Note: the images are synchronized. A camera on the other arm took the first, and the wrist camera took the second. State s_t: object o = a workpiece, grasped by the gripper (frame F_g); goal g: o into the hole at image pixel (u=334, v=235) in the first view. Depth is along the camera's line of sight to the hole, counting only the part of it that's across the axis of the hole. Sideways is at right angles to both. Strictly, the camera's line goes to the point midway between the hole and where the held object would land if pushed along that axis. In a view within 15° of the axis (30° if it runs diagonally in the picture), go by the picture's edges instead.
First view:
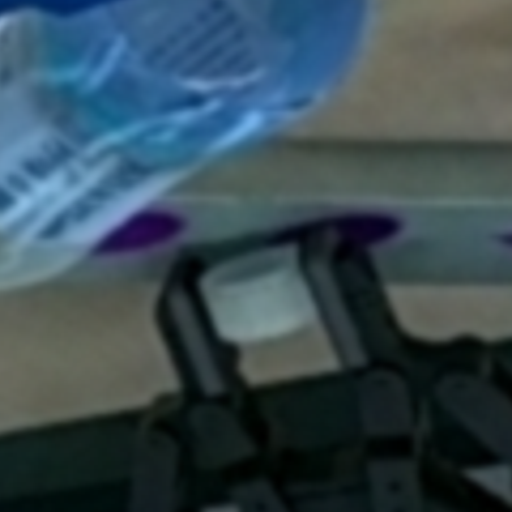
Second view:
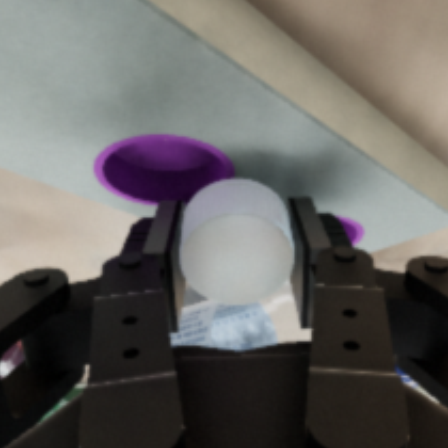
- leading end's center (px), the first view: [254, 265]
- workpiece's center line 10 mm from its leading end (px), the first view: [265, 296]
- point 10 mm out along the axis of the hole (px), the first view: [340, 267]
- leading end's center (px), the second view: [236, 226]
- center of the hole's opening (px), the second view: [165, 174]
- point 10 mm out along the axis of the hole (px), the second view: [165, 208]
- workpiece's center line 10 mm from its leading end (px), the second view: [236, 245]
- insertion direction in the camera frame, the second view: [-0.04, -0.93, 0.36]
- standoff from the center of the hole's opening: 8.8 mm
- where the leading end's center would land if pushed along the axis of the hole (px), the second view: [235, 199]
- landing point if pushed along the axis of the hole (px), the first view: [249, 237]
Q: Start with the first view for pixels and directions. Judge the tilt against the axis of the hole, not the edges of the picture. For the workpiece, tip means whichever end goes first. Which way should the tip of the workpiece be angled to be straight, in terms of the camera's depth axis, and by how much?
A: Away from the camera, 33.6°
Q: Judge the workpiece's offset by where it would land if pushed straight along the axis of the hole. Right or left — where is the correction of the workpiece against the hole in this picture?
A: Right
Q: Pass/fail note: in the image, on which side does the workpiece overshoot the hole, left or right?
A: Left
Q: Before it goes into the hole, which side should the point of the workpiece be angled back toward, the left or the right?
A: It should be angled back toward the right.
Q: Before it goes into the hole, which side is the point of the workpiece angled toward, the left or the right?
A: It's angled toward the left.
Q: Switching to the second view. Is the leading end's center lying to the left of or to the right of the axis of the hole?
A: right
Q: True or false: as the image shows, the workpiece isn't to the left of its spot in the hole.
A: True
